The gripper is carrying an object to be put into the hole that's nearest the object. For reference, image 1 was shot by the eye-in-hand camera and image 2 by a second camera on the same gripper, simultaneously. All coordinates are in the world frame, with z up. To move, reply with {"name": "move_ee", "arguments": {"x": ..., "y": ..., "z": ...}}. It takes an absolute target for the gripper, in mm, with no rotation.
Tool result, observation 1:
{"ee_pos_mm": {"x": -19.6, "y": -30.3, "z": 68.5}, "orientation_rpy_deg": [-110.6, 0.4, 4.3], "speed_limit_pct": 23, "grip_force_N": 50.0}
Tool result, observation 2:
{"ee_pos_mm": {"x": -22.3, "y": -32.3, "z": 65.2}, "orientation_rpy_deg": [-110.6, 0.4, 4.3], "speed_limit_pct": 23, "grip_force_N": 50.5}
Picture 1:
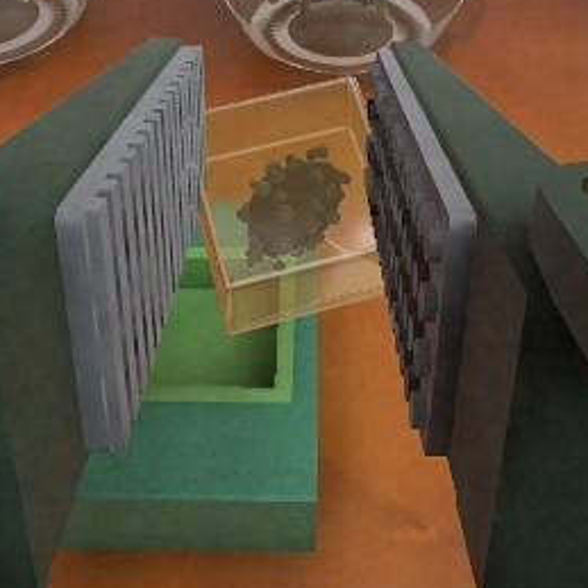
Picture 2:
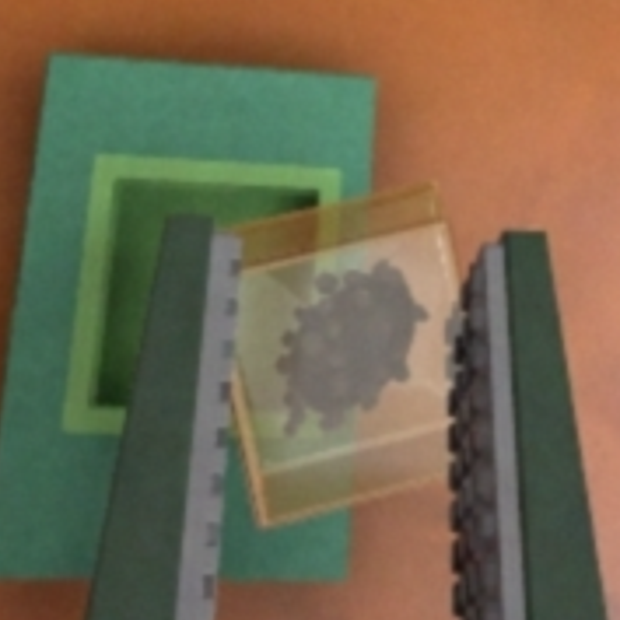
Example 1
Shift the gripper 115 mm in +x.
{"name": "move_ee", "arguments": {"x": 92.7, "y": -32.3, "z": 65.2}}
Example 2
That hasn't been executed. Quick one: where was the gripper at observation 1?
{"x": -19.6, "y": -30.3, "z": 68.5}
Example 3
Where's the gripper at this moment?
{"x": -22.3, "y": -32.3, "z": 65.2}
